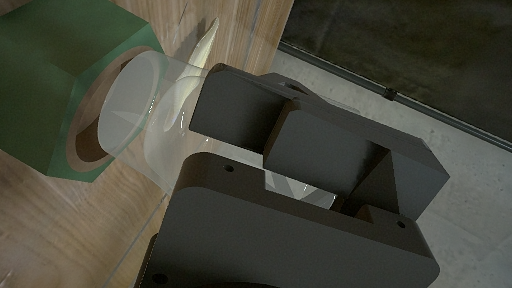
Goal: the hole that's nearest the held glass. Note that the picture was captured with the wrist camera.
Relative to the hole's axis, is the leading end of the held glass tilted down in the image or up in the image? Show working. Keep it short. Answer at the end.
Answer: Leading end at (131, 101)
50 mm back along its center line: (217, 142)
If it were straight, that would be at (214, 148)
The difference has a component of 6.1 px up in the image
At about 1.95 px/mm, that's 6.1 / 1.95 = 3.1 mm
Its tail end leans asin(3.1 / 50) = 4° that way, so its leading end points down in the image
Answer: Down
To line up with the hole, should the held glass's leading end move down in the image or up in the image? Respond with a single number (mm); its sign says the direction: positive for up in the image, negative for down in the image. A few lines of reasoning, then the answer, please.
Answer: Leading end at (131, 101), hole at (118, 110)
Gap along the axis ≈ 3.2 mm
Pushed straight in, it lands at (125, 98)
Its miss has a component of 14.4 px up in the image
Scale that way ≈ 1.93 px/mm
Offset = 14.4 / 1.93 = 7.5 mm
Answer: -7.5
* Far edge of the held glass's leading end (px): (147, 111)
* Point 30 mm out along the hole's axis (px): (168, 138)
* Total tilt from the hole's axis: 4 deg
